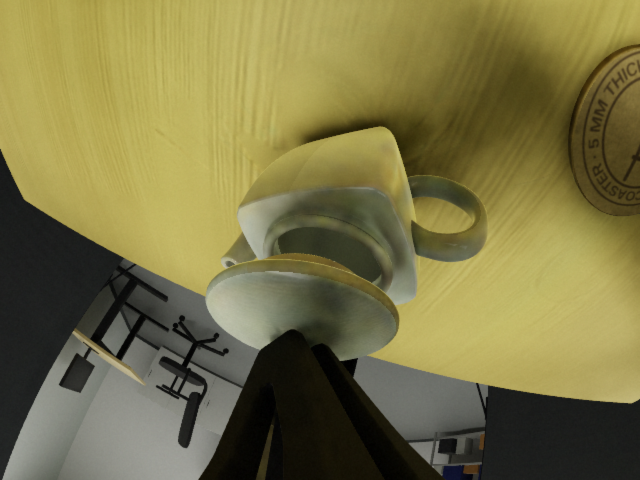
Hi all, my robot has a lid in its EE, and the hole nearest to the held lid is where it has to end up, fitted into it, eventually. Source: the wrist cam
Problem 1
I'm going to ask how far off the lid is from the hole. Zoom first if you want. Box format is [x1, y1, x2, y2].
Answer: [190, 160, 410, 380]
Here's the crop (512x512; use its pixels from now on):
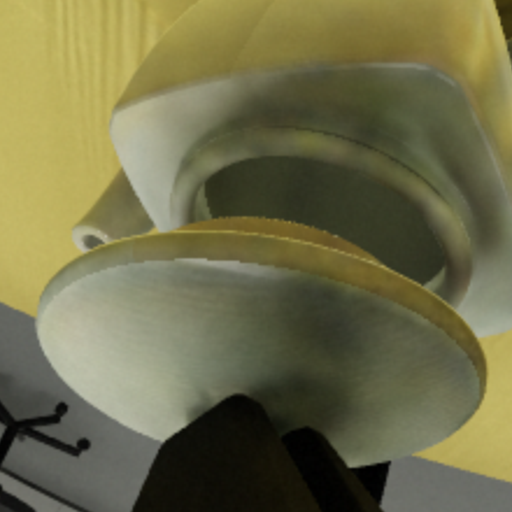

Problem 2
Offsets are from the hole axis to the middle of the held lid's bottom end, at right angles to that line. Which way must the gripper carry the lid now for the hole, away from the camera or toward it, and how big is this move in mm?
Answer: Away from the camera, 7.0 mm.

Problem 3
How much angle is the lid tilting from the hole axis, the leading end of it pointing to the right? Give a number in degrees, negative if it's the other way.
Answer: -9.2
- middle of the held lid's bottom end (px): (269, 304)
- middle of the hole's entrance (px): (311, 259)
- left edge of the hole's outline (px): (185, 214)
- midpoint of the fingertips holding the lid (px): (241, 435)
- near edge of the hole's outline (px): (345, 170)
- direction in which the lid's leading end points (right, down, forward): [0.11, -0.73, 0.67]
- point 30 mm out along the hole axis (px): (251, 435)
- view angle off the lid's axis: 57.7°
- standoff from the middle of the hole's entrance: 14.6 mm
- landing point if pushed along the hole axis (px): (299, 224)
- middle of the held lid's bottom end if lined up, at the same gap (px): (284, 338)
